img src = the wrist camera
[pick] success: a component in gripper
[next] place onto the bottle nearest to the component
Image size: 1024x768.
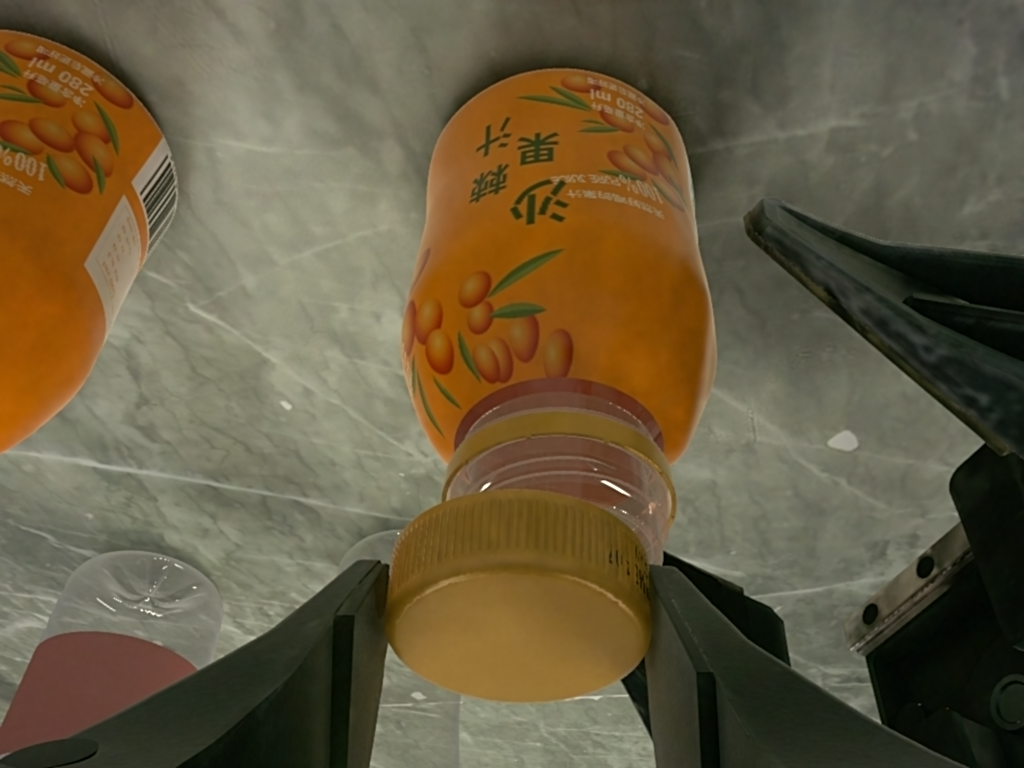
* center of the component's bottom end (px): (519, 570)
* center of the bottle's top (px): (558, 561)
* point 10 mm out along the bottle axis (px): (558, 615)
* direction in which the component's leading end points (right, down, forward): [0.04, -0.69, 0.72]
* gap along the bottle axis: 5 mm
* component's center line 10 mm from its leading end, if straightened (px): (517, 626)
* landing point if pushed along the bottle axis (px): (520, 546)
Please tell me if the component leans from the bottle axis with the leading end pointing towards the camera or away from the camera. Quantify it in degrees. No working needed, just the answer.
away, 1°
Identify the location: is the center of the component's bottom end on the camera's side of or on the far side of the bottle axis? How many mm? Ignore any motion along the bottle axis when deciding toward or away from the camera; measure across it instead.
camera's side, 4 mm
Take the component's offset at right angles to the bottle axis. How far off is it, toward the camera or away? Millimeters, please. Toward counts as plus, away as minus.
+4 mm
